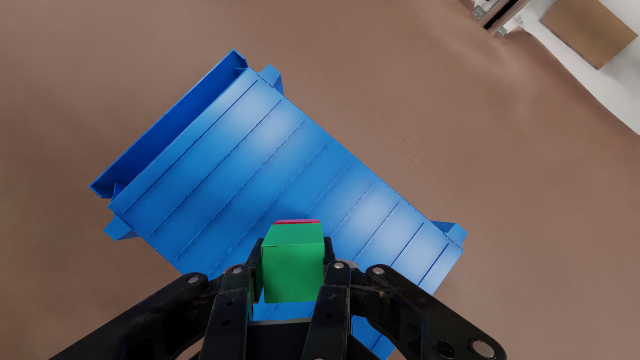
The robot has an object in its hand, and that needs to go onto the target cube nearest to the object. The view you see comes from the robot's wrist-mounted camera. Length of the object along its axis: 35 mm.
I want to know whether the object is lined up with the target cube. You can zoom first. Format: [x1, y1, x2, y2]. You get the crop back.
[260, 200, 360, 300]
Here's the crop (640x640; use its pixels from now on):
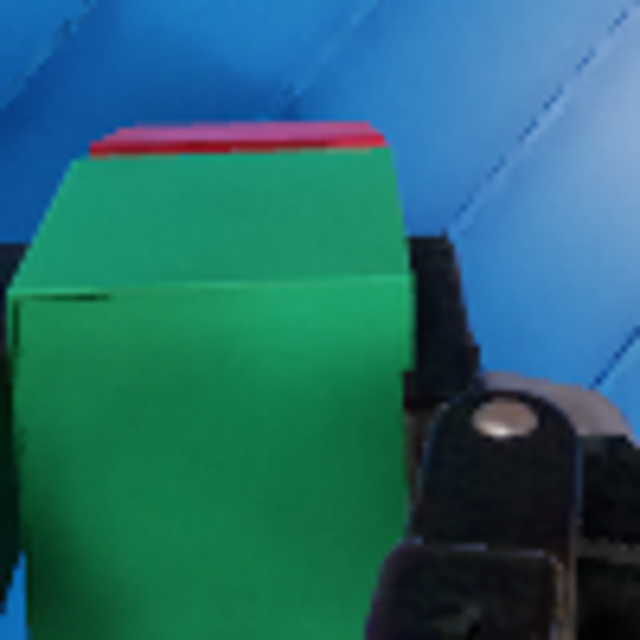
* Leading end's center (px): [239, 302]
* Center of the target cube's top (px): [240, 292]
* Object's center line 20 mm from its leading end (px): [228, 389]
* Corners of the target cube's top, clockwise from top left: [86, 143], [387, 134], [394, 443], [86, 457]
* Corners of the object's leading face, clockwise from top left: [73, 156], [392, 145], [398, 441], [89, 454]
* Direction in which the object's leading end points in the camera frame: [-0.04, -0.14, 0.99]
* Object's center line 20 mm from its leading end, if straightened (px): [233, 337]
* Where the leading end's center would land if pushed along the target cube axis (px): [240, 291]
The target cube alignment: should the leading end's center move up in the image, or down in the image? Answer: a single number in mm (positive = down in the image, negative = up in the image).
0
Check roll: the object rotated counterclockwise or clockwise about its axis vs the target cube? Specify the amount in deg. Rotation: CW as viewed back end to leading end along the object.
1° counterclockwise
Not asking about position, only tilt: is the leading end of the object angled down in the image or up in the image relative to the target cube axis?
Up
